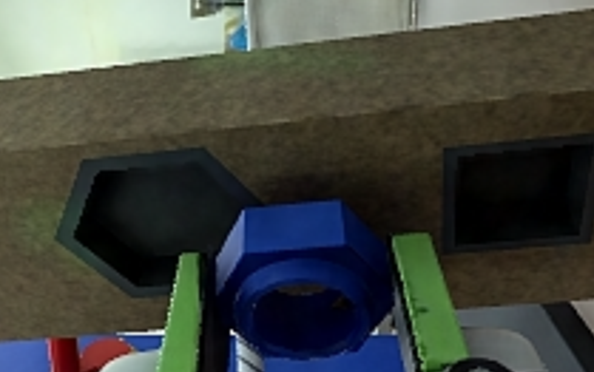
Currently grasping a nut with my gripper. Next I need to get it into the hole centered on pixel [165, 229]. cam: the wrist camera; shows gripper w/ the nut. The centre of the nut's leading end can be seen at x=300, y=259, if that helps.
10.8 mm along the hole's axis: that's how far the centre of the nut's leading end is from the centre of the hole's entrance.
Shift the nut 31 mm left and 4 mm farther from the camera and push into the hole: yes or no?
Yes. It's already straight, so go ahead.
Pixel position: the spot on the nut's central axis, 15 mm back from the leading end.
x=304, y=317
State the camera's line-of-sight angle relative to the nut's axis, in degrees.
49 degrees
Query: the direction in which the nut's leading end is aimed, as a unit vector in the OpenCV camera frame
[0.04, -0.57, 0.82]
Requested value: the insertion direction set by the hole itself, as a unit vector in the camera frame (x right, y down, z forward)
[0.04, -0.58, 0.81]
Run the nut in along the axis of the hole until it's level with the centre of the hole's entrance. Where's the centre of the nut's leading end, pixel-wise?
x=298, y=223
